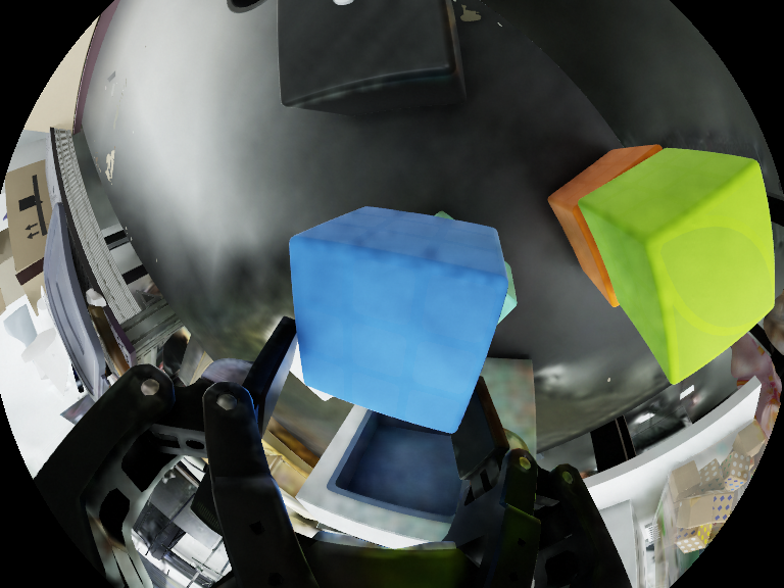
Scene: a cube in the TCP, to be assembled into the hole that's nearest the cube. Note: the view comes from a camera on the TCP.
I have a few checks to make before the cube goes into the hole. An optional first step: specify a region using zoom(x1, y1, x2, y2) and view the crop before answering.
zoom(130, 148, 570, 588)
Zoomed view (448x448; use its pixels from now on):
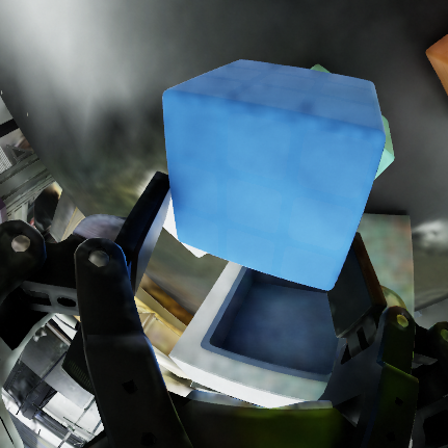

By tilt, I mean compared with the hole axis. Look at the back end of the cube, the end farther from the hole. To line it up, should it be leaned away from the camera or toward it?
Away

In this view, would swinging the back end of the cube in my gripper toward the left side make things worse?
No

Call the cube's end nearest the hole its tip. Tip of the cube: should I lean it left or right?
Right.

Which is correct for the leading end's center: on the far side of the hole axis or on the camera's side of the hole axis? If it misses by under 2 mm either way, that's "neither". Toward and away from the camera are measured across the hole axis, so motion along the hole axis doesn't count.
Far side

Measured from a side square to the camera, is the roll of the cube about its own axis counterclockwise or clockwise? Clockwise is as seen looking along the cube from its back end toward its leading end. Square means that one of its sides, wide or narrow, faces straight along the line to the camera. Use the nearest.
Clockwise

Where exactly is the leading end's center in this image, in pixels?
(271, 220)

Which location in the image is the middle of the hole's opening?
(283, 313)

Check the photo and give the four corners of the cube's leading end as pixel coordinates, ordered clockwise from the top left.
(234, 171), (348, 200), (330, 293), (173, 241)

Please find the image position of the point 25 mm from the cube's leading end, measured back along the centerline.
(277, 169)

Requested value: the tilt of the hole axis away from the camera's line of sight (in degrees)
32.7°

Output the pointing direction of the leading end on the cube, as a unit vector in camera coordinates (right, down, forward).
[-0.08, 0.88, 0.47]

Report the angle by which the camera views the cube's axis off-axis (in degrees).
47.9°

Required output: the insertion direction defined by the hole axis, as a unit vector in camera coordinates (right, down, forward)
[0.13, 0.90, 0.41]

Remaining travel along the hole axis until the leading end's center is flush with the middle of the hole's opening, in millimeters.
59.6 mm

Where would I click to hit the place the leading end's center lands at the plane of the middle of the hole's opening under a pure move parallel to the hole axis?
(284, 302)

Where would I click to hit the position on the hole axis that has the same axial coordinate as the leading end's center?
(268, 232)
